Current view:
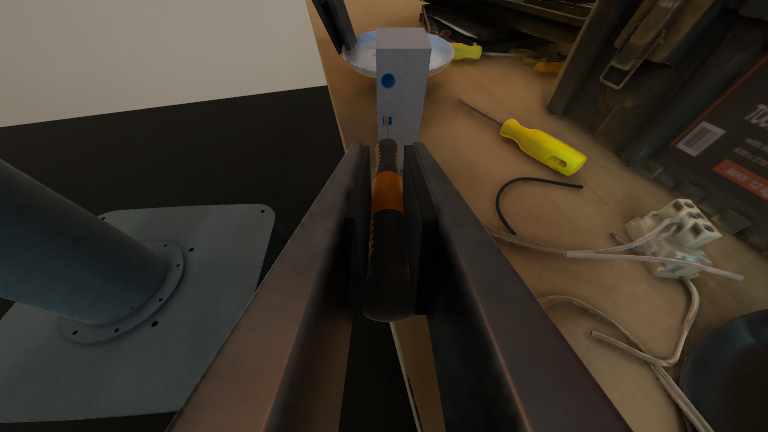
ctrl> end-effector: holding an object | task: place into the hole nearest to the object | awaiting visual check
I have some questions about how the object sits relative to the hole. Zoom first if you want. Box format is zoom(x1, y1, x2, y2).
zoom(320, 40, 440, 160)
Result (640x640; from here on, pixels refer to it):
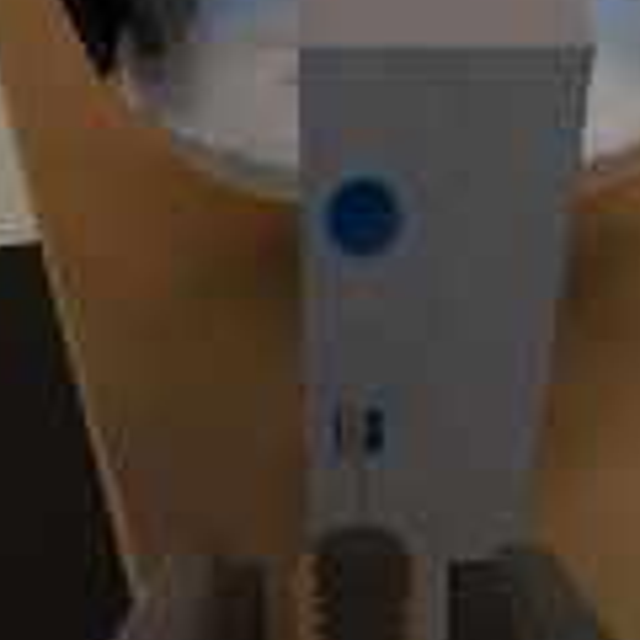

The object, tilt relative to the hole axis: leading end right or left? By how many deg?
1 degree right

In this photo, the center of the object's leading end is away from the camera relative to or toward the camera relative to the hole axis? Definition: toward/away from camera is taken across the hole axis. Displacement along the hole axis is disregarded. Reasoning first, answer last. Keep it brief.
Leading end at [355, 409], hole at [363, 219]
Gap along the axis ≈ 34.1 mm
Pushed straight in, it lands at [348, 280]
Its miss has a component of 59.5 px away from the camera
Scale that way ≈ 7.38 px/mm
Offset = 59.5 / 7.38 = 8.1 mm
=> Away

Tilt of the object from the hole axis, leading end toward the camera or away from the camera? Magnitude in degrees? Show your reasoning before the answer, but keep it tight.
If it were straight, the object would be seen about 30° from end-on
It's seen about 23° from end-on
Its tail end leans 30 - 23 = 7° toward the camera, so its leading end points away from the camera
=> 7 degrees away

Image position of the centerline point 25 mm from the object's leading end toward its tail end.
[357, 501]

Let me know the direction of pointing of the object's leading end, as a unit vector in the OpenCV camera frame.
[0.00, -0.71, 0.70]

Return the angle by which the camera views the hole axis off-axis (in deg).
23

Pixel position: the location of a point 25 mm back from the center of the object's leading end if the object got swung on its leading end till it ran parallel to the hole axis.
[361, 526]
